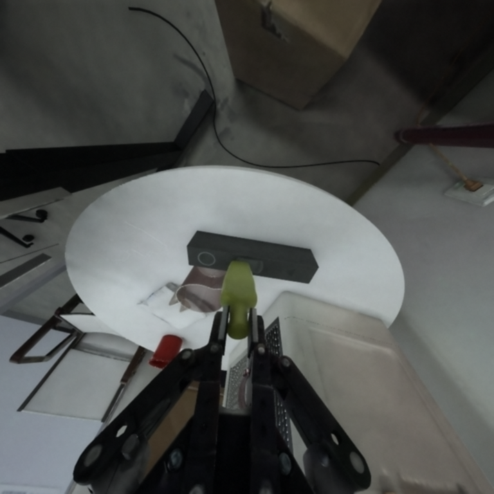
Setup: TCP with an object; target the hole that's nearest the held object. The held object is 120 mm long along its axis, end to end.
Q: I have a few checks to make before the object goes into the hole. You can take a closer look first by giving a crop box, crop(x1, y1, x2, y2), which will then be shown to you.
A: crop(140, 230, 320, 410)
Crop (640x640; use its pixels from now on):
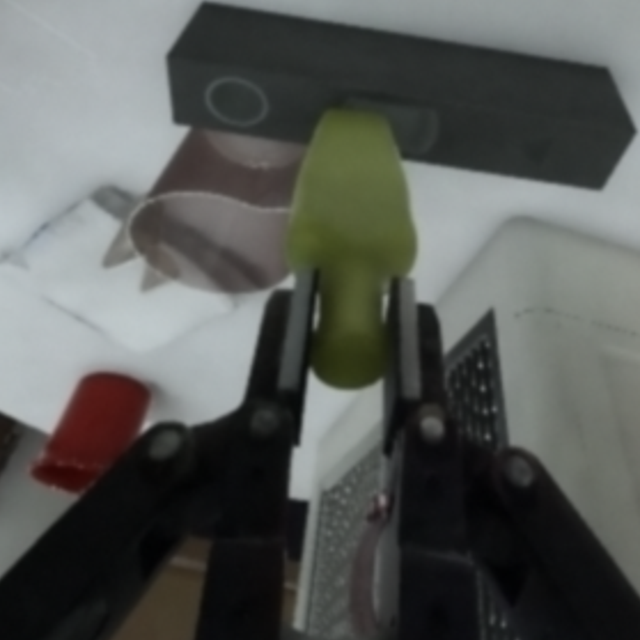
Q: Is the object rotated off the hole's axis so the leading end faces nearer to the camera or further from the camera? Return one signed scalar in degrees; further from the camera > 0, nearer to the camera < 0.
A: 16
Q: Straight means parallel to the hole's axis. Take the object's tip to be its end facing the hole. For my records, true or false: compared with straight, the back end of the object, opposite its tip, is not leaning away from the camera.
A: True
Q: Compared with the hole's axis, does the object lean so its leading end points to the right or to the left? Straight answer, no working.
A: left
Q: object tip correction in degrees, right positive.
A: 5
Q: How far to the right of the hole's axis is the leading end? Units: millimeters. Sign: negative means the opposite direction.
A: -15.7
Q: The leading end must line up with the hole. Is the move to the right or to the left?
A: right
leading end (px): (353, 132)
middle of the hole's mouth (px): (387, 126)
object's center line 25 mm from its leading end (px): (352, 161)
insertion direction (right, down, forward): [0.07, -0.59, 0.81]
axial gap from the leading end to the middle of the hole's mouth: 5.9 mm
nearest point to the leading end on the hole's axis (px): (387, 135)
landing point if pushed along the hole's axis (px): (354, 123)
